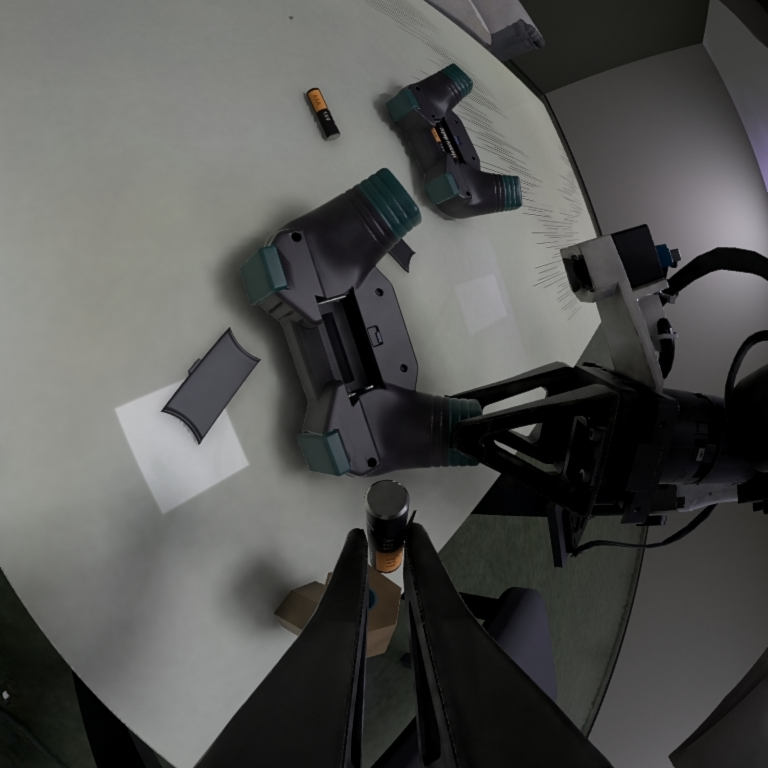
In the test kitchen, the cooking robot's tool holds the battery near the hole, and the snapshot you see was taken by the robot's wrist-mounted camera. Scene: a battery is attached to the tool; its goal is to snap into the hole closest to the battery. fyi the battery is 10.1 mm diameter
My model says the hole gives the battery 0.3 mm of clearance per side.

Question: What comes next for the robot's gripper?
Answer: Tilt the battery's back end 5° to the right and 18° away from the viewer, pivoting on its leading end. Move the battery 5 mm to the left and 1 mm away from the viewer. Then guide it straight in.
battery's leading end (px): [385, 560]
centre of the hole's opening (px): [361, 598]
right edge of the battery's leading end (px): [400, 562]
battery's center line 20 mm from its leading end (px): [386, 537]
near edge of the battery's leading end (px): [382, 574]
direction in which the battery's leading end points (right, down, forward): [0.00, 0.69, 0.72]
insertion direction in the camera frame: [-0.14, 0.86, 0.49]
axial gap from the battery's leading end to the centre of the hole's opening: 31 mm
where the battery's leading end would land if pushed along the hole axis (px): [373, 604]
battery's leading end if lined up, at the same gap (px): [370, 553]
